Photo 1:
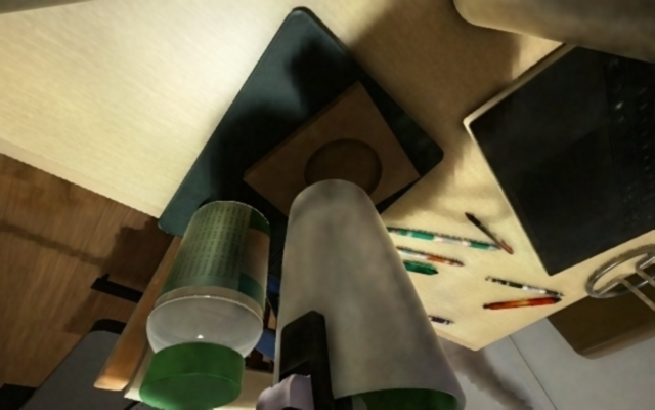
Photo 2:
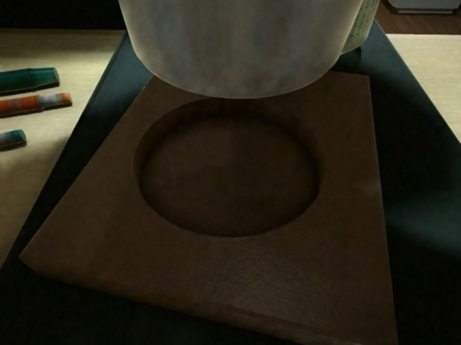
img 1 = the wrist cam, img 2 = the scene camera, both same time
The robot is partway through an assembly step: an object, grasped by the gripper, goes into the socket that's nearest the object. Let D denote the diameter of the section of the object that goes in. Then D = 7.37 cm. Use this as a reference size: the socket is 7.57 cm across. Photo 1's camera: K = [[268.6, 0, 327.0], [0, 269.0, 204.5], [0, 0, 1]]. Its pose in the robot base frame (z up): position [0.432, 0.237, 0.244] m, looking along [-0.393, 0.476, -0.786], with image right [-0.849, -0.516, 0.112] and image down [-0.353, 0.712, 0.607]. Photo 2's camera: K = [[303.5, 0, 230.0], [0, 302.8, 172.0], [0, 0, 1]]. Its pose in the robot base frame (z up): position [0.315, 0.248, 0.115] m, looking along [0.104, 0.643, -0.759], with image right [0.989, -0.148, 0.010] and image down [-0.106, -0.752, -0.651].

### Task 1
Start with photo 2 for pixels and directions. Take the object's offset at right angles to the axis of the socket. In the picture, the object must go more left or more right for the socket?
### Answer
More left
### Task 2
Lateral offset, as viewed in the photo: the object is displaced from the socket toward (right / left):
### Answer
Right
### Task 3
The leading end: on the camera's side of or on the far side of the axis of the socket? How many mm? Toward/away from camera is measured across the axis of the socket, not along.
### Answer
Far side, 22.3 mm
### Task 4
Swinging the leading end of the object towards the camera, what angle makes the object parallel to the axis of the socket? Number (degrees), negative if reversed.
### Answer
0
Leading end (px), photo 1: (331, 212)
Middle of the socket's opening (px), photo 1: (343, 175)
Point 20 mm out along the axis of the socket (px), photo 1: (346, 187)
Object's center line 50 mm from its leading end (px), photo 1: (338, 254)
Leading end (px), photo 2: (236, 43)
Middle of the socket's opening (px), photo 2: (229, 152)
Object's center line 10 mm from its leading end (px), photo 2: (237, 14)
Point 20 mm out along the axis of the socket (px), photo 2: (230, 112)
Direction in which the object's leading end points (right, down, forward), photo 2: [-0.03, 0.65, 0.76]
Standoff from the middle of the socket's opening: 34.1 mm
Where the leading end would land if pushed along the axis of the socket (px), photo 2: (234, 117)
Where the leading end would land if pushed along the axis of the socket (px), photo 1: (326, 190)
